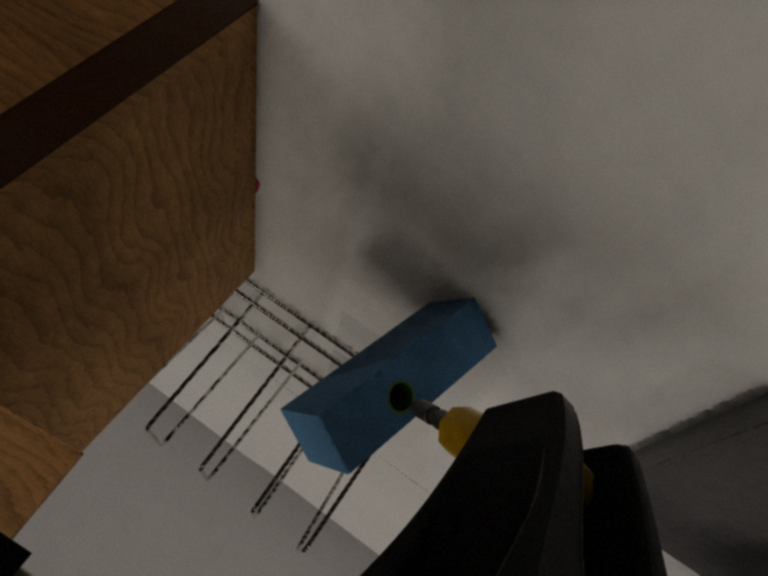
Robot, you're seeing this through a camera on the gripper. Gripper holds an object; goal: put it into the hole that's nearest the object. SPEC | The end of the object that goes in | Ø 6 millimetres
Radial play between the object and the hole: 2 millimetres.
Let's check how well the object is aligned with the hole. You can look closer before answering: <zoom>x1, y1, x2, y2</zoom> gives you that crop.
<zoom>280, 280, 490, 490</zoom>
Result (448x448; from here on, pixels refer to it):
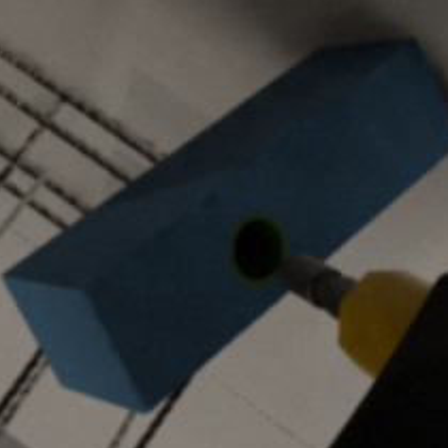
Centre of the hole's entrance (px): [258, 249]
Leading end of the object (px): [285, 265]
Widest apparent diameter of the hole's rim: 61 px
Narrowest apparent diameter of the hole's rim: 48 px
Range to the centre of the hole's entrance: 20.3 cm
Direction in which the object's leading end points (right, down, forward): [-0.38, -0.05, 0.93]
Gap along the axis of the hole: 15.9 mm
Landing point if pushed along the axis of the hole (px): [226, 258]
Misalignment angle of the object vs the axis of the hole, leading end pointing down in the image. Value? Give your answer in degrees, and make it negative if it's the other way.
-11
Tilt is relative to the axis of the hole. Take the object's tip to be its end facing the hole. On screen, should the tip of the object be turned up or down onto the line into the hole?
down
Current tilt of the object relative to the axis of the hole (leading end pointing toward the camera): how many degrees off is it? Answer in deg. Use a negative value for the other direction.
-11
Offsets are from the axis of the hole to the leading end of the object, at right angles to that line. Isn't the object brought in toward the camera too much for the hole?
Yes
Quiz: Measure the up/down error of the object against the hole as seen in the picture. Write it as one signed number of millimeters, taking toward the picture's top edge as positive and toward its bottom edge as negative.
-2.0 mm
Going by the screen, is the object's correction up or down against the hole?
The correction is up on the screen.
